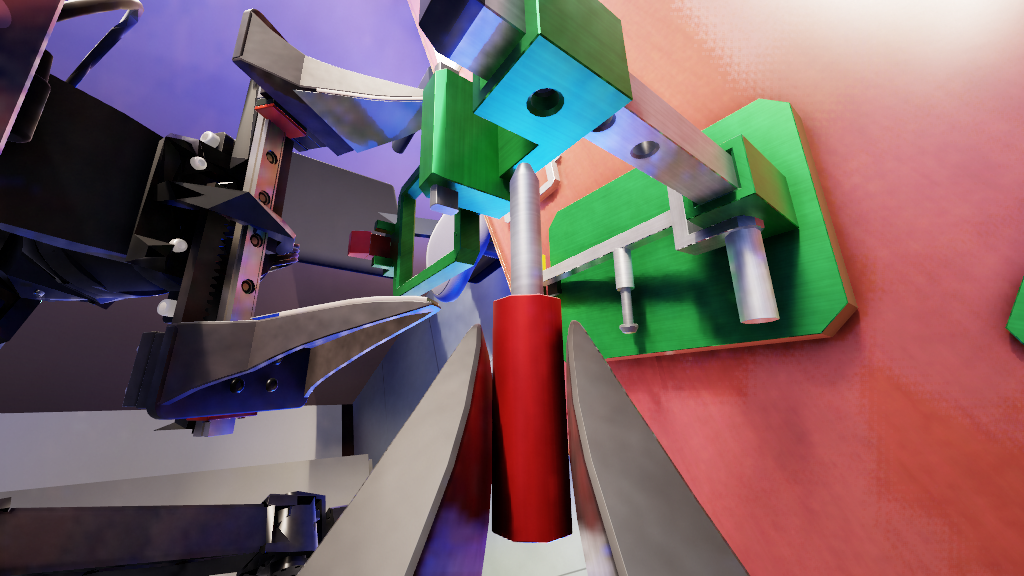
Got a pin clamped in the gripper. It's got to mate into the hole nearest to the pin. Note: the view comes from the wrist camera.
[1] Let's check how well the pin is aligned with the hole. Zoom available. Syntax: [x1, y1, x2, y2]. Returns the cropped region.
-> [340, 10, 640, 310]
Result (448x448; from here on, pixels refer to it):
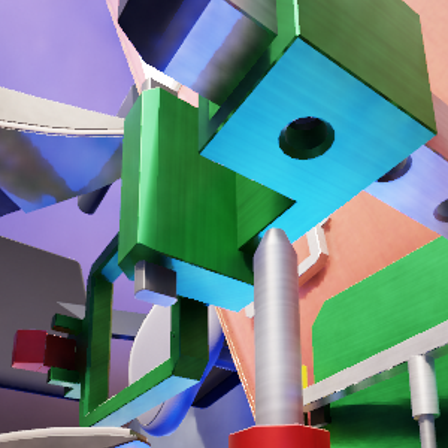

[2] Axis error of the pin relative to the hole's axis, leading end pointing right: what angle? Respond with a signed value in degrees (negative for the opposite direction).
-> 1.4

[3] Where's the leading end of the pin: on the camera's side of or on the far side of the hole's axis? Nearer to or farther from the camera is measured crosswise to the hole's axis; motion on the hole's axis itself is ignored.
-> Camera's side

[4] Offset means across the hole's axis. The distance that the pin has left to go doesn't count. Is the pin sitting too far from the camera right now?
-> No

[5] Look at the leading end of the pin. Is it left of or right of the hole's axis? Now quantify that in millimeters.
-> 5.3 mm left

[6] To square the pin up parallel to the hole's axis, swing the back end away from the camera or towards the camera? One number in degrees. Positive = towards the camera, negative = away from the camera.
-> -0.7
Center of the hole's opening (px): (306, 138)
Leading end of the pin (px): (275, 232)
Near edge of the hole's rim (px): (305, 120)
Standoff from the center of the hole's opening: 18.0 mm
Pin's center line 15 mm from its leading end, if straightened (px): (280, 332)
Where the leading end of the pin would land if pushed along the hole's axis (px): (269, 126)
